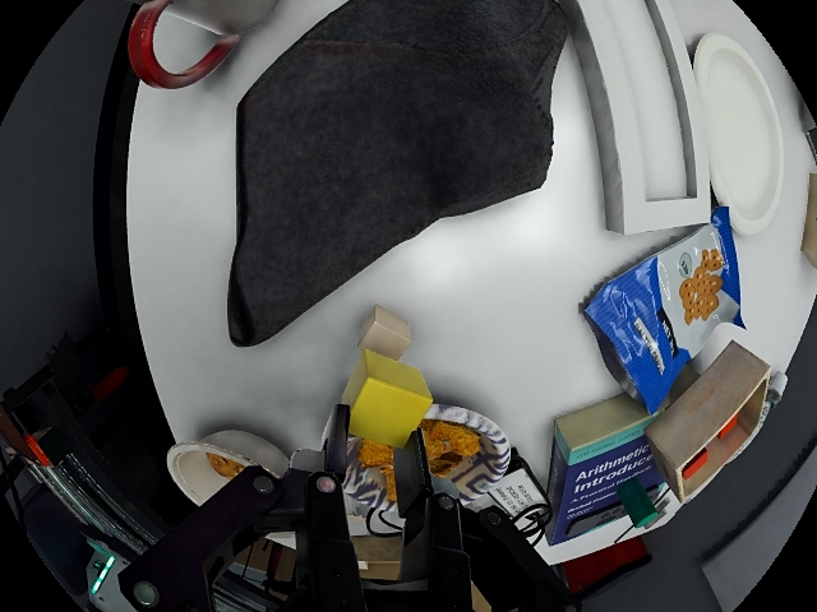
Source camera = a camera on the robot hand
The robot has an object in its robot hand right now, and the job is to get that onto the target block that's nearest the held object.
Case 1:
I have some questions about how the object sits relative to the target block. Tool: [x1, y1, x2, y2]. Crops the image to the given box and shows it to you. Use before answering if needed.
[300, 250, 470, 420]
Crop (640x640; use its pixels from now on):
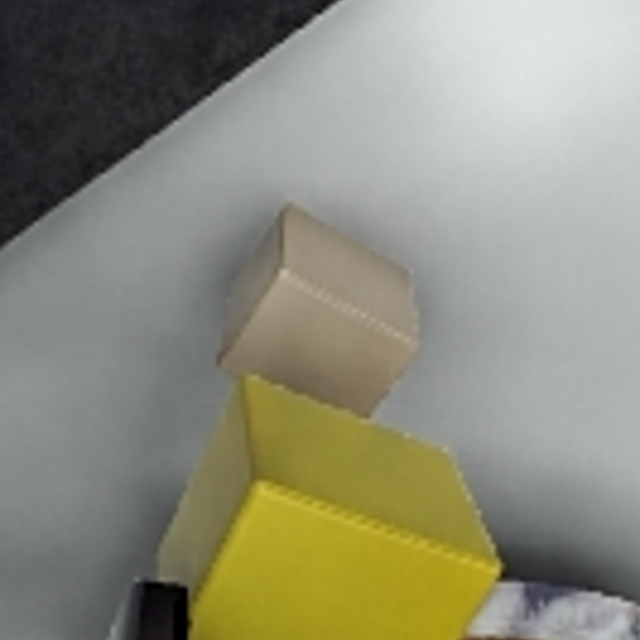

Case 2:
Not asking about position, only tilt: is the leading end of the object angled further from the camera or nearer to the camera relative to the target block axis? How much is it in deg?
Further, 7.4 degrees

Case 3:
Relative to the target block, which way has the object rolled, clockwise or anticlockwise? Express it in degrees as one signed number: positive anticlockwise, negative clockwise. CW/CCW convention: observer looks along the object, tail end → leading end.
5.8

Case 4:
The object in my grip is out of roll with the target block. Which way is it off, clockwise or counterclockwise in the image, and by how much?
Counterclockwise, by 5.8°.

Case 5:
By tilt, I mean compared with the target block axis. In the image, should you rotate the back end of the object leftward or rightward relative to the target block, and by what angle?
Leftward, 6.3°

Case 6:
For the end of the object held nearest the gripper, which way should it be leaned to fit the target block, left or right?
left

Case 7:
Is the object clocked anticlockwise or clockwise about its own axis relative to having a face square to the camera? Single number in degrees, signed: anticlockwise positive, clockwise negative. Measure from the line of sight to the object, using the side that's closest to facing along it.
-30.3

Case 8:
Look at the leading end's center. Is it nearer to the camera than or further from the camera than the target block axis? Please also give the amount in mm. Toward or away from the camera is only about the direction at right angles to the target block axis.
Nearer, 2.2 mm

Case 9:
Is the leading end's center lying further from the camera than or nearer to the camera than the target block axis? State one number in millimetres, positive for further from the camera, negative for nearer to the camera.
-2.2

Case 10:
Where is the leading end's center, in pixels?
(302, 503)

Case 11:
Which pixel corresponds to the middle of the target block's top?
(317, 359)

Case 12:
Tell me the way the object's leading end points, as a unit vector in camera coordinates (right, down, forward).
[-0.14, -0.26, 0.95]

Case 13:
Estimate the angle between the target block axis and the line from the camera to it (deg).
29.6 degrees

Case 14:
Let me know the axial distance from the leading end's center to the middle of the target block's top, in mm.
42.4 mm

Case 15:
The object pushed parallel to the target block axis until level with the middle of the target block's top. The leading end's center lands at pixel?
(317, 347)

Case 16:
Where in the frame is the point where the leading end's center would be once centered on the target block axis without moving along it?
(302, 516)

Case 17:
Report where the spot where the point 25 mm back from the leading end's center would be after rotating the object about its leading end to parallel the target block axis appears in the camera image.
(290, 632)
